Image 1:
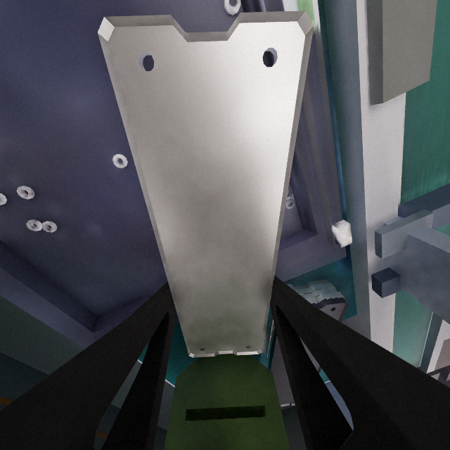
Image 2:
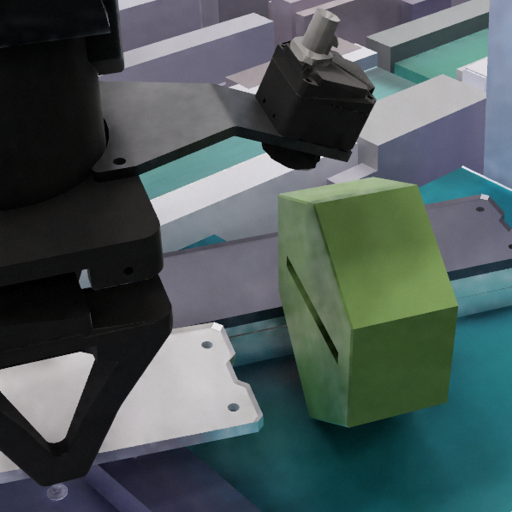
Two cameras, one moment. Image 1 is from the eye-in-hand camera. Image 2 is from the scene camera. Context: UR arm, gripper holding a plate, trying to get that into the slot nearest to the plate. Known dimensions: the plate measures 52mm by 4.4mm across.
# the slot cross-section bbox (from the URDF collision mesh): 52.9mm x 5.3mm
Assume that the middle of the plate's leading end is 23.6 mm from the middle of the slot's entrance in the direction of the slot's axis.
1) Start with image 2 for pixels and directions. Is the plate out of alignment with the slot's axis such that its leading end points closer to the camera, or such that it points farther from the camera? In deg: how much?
farther, 3.1°

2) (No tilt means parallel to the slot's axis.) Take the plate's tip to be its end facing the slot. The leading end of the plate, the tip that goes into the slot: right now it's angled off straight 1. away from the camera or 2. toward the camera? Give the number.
1

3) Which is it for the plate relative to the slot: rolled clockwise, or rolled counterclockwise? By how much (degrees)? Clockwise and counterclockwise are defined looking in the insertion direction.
counterclockwise, 0.1°

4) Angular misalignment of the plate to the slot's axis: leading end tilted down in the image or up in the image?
down

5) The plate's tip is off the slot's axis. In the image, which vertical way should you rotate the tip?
Up
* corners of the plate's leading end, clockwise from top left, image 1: (192, 350), (259, 347), (261, 354), (191, 357)
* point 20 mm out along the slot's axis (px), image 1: (224, 399)
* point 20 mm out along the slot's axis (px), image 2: (253, 320)
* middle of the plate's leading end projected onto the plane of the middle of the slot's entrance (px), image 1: (226, 369)

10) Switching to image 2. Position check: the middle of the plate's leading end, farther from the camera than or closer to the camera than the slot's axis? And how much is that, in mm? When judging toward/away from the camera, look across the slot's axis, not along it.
farther, 17.8 mm

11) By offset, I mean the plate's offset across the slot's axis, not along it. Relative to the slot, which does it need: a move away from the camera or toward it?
toward
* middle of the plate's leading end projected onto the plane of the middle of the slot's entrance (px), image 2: (308, 357)
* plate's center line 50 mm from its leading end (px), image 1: (223, 310)

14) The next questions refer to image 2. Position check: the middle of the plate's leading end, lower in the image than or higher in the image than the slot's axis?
lower

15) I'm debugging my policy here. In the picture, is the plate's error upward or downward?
Downward
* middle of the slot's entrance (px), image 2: (311, 307)
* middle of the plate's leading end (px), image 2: (242, 373)
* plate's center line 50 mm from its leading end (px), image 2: (93, 400)
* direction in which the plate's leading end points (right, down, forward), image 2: [0.90, -0.14, 0.40]
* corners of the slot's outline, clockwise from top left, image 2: (286, 254), (338, 353), (338, 365), (286, 266)
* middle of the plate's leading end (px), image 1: (225, 352)
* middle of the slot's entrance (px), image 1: (225, 412)
